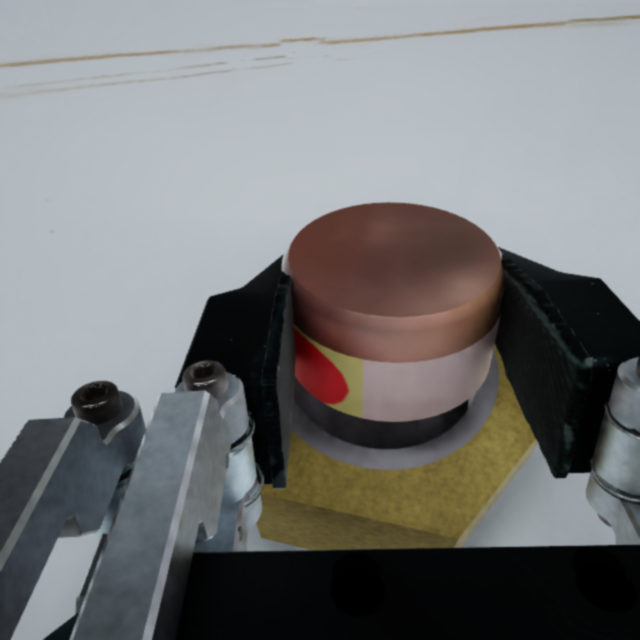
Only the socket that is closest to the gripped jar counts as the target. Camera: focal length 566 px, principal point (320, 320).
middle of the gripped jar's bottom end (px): (387, 350)
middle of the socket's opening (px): (380, 359)
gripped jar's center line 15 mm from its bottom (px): (390, 298)
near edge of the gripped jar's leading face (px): (376, 424)
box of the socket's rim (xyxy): [284, 287, 478, 448]
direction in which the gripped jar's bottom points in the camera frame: [0.03, 0.78, 0.63]
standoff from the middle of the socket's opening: 7.5 mm
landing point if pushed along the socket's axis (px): (384, 368)
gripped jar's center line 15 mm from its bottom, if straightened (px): (392, 309)
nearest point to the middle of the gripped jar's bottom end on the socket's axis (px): (382, 341)
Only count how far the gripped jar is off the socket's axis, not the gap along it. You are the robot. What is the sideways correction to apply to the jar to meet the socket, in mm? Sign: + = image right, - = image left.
-1.2 mm
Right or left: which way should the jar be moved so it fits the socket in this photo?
left
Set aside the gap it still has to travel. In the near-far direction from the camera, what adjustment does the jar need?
Move it farther from the camera.
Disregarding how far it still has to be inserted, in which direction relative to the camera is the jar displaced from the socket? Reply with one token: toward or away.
toward
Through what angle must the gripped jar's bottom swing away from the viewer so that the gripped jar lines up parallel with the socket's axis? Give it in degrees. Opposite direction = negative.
12
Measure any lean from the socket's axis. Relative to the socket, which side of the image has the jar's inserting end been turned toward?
Right
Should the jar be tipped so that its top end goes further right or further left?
right
